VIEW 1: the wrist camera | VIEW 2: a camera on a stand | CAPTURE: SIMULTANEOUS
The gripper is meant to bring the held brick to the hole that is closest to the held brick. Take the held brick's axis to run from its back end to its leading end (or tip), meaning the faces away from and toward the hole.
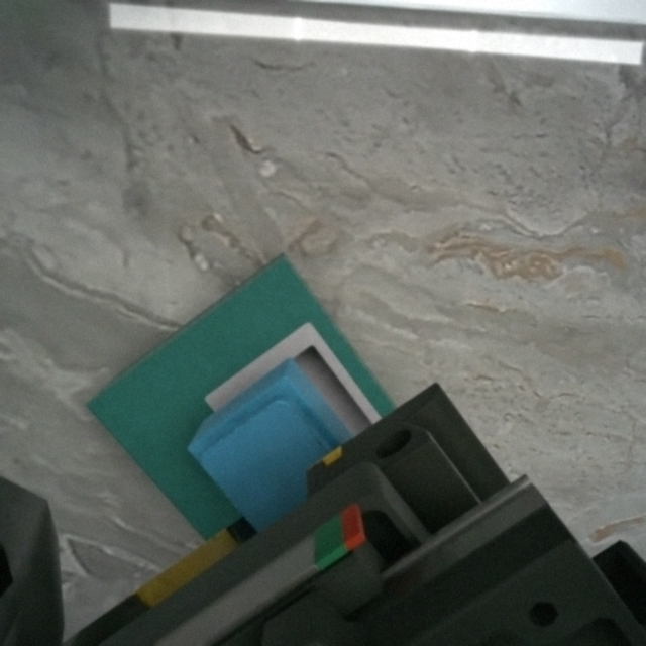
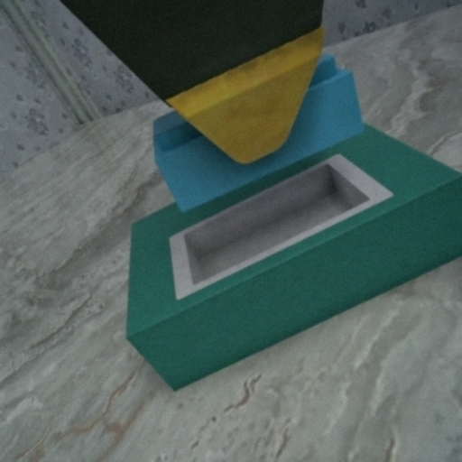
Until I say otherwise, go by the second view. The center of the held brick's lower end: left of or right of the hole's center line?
right
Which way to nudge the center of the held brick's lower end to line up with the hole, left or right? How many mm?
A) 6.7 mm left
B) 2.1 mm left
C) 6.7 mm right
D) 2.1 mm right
A
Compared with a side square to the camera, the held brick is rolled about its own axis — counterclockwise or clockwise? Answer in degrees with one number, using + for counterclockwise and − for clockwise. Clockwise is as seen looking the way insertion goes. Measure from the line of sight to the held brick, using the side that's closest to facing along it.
9
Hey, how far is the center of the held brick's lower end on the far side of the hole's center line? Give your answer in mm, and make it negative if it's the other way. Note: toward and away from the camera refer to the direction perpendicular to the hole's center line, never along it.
3.5
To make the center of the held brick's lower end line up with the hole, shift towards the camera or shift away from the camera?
towards
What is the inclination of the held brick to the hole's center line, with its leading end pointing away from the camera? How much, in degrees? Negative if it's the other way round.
-4
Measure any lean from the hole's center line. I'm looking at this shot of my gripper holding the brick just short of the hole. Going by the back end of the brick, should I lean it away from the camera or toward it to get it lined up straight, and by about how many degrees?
Toward the camera, 4°
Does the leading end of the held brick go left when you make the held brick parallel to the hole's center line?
no
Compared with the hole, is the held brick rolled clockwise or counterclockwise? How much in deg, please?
counterclockwise, 1 degree
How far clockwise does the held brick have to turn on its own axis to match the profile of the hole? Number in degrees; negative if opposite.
1
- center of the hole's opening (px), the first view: (329,453)
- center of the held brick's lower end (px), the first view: (314,473)
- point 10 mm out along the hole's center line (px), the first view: (332,466)
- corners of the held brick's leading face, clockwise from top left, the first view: (202,421), (290,355), (422,523), (336,581)
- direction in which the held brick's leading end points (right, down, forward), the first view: [0.00, -0.18, 0.98]
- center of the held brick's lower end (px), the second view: (260,158)
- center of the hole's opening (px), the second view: (266,219)
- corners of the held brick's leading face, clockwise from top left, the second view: (175,180), (324,113), (365,131), (181,213)
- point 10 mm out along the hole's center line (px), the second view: (257,198)
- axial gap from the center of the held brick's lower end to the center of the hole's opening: 22.1 mm
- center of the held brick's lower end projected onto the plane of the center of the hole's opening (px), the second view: (280,207)
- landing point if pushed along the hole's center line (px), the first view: (310,442)
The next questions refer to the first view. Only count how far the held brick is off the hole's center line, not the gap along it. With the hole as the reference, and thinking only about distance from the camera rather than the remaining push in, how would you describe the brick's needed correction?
Further from the camera
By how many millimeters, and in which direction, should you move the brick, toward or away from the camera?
4.9 mm away from the camera
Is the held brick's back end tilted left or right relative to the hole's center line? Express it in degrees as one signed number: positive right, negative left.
-4
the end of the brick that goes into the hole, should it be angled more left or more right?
left
